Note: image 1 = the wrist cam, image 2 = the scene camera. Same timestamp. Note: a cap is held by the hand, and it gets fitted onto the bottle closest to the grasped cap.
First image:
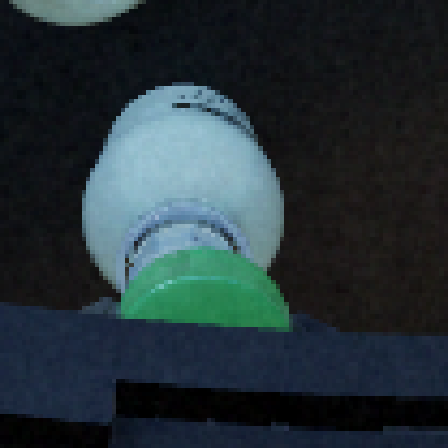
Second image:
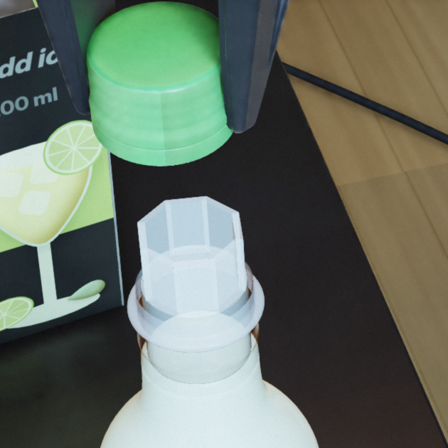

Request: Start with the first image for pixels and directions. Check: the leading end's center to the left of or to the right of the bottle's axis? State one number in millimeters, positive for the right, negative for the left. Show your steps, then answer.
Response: Leading end at [202, 329], bottle at [185, 296]
Gap along the axis ≈ 29.3 mm
Pushed straight on, it lands at [197, 278]
Its miss has a component of 13.0 px to the right
Scale that way ≈ 5.77 px/mm
Offset = 13.0 / 5.77 = 2.3 mm
Final answer: 2.3
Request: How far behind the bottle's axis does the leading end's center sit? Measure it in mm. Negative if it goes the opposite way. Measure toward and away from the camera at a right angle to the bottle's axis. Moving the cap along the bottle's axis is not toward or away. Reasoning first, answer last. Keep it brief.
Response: The first image: leading end at [202, 329], bottle at [185, 296]
The second image: leading end at [165, 117], bottle at [189, 231]
Let g be the gap along the axis, d the offset away from the first image's camera, and s the offset to the right in the first image
s ≈ 2.2 mm
In the first image it looks 5.1 mm out along the axis: 0.28 g + 0.96 d - 0.02 s = 5.1
In the second image it looks 20.2 mm out along the axis: 0.75 g + 0.65 d + 0.09 s = 20.2
Solving: g = 29.5 mm, d = -3.2 mm
Final answer: -3.2
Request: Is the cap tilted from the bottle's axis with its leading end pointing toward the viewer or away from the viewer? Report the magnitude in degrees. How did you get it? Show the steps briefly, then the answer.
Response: Leading end at [202, 329]
10 mm back along its center line: [202, 348]
If it were straight, that would be at [204, 351]
The difference has a component of 3.2 px toward the viewer
At about 6.6 px/mm, that's 3.2 / 6.6 = 0.5 mm
Its back end leans asin(0.5 / 10) = 3° that way, so its leading end points away from the viewer
Final answer: Away, 3°
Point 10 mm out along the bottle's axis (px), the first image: [186, 313]
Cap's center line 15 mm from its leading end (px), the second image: [159, 50]
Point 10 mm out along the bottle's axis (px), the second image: [186, 190]
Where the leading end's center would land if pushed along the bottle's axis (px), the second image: [176, 242]
